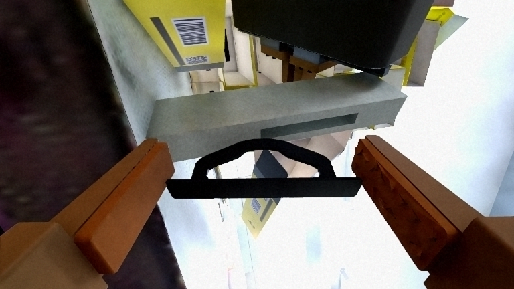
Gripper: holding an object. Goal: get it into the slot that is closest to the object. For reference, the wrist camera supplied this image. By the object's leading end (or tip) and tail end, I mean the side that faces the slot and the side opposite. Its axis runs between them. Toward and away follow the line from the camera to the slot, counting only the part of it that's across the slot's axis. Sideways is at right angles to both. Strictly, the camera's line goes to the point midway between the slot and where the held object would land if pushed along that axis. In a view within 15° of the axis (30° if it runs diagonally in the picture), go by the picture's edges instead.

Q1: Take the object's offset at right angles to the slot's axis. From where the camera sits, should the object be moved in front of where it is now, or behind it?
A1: behind
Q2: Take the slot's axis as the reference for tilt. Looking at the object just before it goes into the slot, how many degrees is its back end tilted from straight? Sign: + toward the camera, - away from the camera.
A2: +7°
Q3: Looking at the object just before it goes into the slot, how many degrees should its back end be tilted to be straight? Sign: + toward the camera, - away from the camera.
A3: -7°
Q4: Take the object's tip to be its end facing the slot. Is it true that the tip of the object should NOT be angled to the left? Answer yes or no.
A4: no
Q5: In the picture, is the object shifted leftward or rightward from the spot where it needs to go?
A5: It's shifted leftward.
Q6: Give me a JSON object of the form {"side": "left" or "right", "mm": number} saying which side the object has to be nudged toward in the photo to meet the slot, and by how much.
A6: {"side": "right", "mm": 22.8}
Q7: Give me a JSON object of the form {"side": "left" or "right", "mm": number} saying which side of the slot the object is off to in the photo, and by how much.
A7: {"side": "left", "mm": 22.8}
